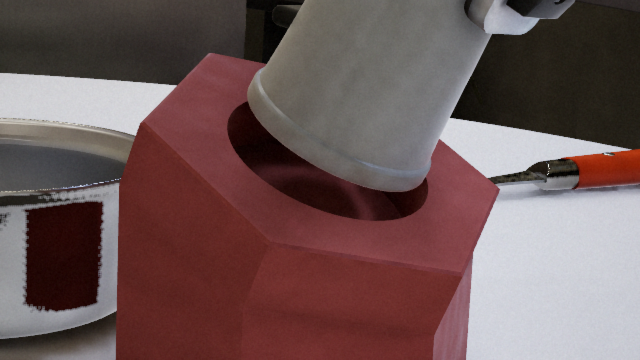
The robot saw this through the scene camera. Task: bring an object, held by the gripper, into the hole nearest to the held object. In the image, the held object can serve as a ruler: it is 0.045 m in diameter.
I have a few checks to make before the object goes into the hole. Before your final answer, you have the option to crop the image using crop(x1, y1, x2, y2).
crop(110, 0, 460, 350)
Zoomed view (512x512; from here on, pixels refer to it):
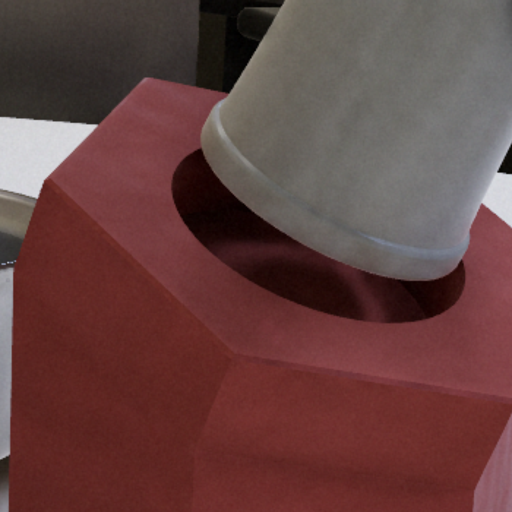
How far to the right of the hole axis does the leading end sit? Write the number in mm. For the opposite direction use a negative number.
-0.5
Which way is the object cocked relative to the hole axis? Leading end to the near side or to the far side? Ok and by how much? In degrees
near side, 7°
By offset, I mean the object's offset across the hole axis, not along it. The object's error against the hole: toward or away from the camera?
Away
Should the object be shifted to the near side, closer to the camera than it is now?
Yes
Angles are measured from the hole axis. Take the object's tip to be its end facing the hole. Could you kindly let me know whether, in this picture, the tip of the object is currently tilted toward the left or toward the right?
The tip is tilted toward the left.
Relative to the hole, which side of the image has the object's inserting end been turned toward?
Left
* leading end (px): [327, 201]
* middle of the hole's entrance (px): [320, 228]
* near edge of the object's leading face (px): [308, 251]
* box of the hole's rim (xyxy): [171, 140, 465, 323]
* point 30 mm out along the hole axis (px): [387, 65]
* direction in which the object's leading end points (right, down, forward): [-0.44, 0.81, 0.37]
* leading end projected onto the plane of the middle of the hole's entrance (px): [318, 223]
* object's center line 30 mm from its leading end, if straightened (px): [395, 37]
